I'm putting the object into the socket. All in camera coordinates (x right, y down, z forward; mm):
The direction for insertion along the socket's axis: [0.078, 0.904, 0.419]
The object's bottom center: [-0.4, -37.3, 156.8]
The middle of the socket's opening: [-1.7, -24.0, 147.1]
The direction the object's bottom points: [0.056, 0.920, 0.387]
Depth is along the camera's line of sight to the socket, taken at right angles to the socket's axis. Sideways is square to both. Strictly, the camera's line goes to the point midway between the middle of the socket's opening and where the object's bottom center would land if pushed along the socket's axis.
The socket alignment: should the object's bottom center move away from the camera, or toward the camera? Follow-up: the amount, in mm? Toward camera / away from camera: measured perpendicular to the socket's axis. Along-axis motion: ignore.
Toward, 14.4 mm

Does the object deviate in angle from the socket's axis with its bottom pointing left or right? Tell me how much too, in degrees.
Left, 1 degree

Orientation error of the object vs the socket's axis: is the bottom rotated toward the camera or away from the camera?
Toward

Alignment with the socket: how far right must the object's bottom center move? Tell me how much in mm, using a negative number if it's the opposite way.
-2.2
